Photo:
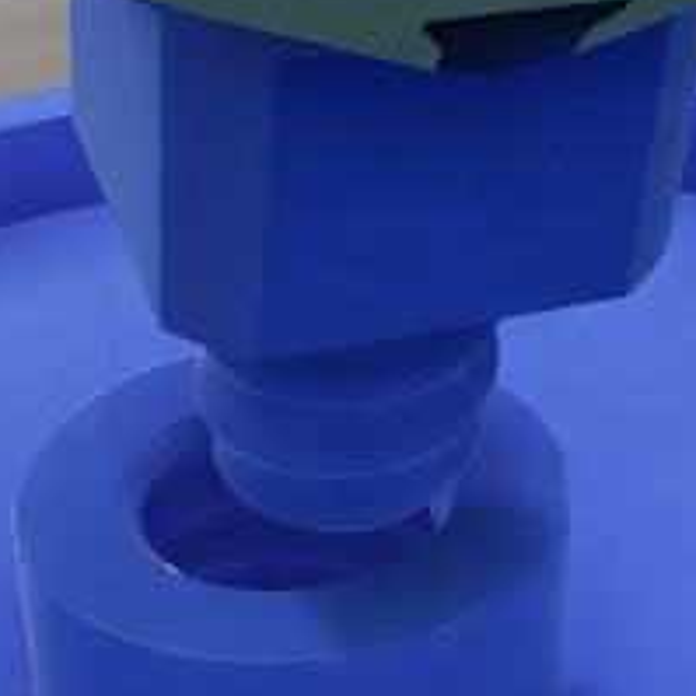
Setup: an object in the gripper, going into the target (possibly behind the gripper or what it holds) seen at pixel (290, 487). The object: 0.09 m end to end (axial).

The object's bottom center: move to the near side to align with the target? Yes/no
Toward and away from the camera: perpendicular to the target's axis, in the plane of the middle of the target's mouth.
No
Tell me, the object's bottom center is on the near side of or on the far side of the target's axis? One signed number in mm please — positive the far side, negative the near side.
-3.0
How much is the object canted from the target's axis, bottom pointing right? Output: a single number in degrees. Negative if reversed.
-5
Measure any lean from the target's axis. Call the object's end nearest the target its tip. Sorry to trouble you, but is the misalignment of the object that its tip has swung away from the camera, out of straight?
Yes
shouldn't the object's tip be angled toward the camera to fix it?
yes
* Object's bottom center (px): x=331, y=466
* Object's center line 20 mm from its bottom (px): x=348, y=252
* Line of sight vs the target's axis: 54 degrees
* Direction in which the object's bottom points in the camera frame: [0.07, 0.68, 0.73]
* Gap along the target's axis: 3.8 mm
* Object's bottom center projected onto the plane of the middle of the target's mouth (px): x=333, y=506
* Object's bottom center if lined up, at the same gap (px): x=288, y=447
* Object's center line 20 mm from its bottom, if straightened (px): x=322, y=238
